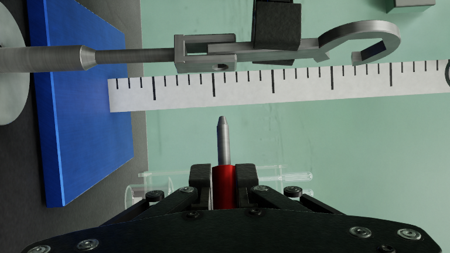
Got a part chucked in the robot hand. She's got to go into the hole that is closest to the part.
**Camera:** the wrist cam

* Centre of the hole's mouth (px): (220, 67)
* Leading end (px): (222, 116)
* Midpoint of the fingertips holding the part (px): (224, 184)
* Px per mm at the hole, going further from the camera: 0.9
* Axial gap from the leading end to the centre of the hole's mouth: 22 mm
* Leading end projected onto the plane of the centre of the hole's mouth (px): (220, 67)
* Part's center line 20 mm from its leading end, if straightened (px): (223, 164)

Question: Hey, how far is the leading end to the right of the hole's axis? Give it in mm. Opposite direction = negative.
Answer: 0

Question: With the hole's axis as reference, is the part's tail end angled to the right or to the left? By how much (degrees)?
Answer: 1 degree right

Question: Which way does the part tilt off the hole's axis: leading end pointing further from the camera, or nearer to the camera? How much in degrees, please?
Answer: 6 degrees further

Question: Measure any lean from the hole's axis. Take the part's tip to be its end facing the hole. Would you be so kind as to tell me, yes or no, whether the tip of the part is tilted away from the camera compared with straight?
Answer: Yes
